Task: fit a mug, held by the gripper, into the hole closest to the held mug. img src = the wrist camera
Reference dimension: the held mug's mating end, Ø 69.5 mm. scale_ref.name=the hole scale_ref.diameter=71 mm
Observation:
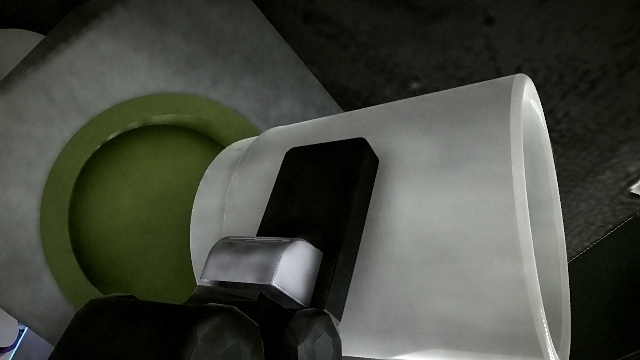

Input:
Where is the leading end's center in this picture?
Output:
x=263, y=237
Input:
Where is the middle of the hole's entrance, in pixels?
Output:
x=183, y=215
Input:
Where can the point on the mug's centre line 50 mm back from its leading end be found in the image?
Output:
x=404, y=227
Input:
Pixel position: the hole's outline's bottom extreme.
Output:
x=179, y=320
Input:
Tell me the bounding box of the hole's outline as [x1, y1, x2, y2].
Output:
[67, 114, 276, 319]
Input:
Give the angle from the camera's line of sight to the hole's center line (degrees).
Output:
15 degrees
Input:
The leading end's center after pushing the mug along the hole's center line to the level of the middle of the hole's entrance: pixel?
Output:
x=240, y=236
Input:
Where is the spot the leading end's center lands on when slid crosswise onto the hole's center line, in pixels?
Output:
x=201, y=214
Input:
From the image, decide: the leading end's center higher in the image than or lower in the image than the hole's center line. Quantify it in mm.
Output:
lower, 7.3 mm
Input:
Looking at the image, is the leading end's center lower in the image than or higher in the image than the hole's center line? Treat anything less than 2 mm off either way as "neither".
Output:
lower
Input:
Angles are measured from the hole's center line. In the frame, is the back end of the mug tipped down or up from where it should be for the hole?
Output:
up
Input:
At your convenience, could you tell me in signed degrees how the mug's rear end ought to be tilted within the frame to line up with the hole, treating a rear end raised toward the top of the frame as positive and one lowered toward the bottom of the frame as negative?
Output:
-4°
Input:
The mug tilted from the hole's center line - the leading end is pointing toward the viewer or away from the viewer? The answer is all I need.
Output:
toward
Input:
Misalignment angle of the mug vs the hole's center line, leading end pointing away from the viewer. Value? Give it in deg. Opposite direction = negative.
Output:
-27
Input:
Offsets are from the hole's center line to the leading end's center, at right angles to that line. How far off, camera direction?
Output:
21.2 mm too far from the camera.
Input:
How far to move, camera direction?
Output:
21.2 mm toward the camera.
